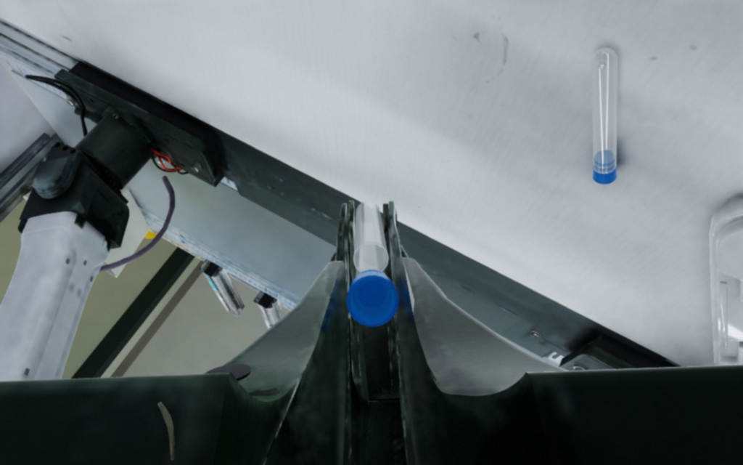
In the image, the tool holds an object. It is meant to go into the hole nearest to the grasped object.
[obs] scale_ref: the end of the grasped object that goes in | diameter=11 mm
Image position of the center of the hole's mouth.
(371, 258)

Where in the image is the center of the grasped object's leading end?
(371, 288)

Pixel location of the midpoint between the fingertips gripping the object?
(371, 253)

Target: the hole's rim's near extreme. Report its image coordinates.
(370, 242)

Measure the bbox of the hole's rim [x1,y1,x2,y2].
[354, 242, 387, 274]

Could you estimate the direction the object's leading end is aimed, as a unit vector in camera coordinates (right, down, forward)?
[-0.01, -0.09, 1.00]

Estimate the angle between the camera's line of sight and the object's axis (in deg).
11 degrees

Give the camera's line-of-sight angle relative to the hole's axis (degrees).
18 degrees

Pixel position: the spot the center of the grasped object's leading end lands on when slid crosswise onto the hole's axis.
(373, 297)

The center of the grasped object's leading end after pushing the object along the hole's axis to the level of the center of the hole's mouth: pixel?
(369, 251)

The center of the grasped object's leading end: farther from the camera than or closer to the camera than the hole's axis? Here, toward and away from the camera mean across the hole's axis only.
closer

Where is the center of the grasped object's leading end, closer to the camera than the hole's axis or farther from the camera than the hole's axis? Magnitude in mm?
closer, 2.8 mm

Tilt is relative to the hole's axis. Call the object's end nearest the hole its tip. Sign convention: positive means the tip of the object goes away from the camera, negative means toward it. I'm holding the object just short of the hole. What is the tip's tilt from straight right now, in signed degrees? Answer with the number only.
10
